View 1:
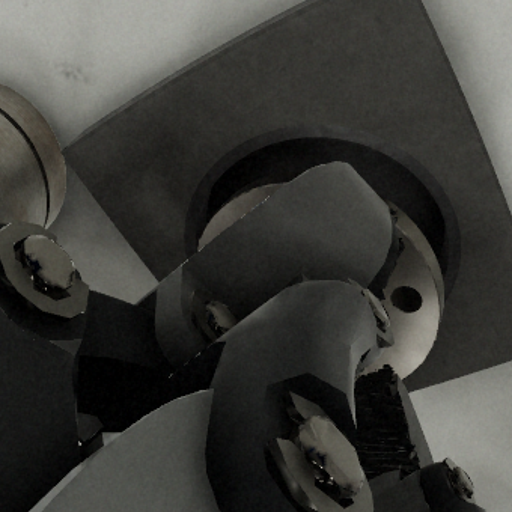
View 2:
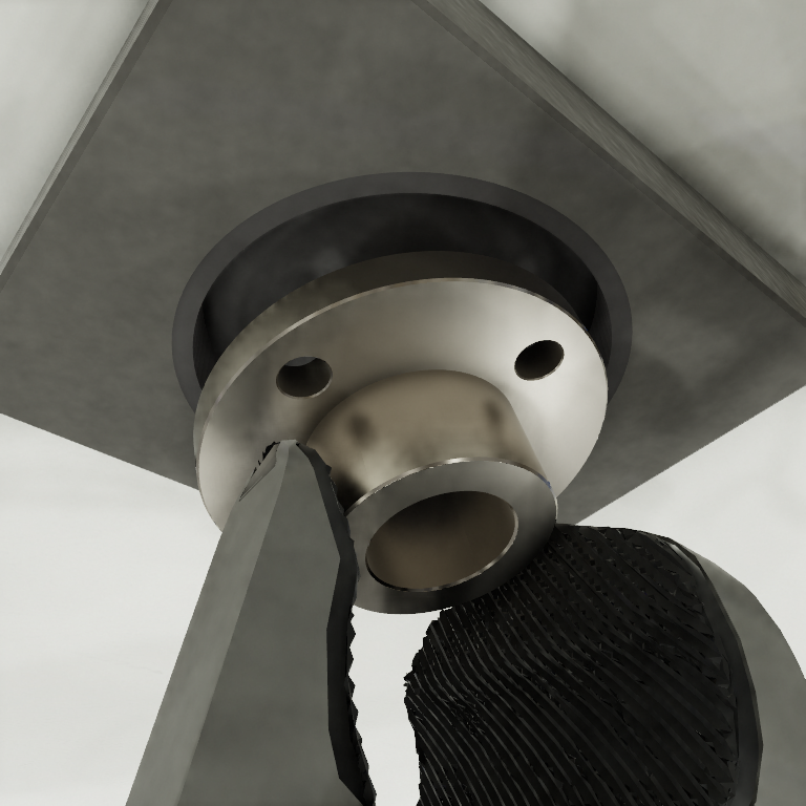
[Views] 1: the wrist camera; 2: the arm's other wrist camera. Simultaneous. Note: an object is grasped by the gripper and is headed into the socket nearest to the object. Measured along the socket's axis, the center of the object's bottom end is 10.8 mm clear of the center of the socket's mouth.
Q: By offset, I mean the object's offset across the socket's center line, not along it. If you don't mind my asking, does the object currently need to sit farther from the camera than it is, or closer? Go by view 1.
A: closer
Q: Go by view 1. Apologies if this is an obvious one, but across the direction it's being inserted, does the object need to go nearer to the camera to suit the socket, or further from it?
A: nearer
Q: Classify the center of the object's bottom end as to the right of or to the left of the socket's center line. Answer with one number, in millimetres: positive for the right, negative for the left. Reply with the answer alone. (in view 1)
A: 1
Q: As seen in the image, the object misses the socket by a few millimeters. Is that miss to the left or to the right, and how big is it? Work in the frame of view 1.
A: To the right, 1 mm
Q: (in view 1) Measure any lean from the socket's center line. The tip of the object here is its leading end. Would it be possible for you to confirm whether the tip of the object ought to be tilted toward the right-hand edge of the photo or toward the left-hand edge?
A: It ought to be tilted toward the left-hand edge.
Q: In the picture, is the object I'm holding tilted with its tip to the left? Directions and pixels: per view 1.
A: No
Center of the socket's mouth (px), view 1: [320, 257]
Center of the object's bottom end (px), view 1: [319, 286]
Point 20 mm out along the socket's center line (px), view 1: [312, 308]
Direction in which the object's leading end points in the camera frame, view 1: [0.29, -0.58, 0.76]
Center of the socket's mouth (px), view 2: [403, 369]
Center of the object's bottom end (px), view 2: [400, 422]
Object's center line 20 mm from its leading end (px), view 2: [439, 533]
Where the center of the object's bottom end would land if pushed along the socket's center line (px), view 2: [397, 367]
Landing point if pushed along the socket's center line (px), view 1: [323, 259]
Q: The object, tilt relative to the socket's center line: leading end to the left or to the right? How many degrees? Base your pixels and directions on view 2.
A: Left, 11.9°
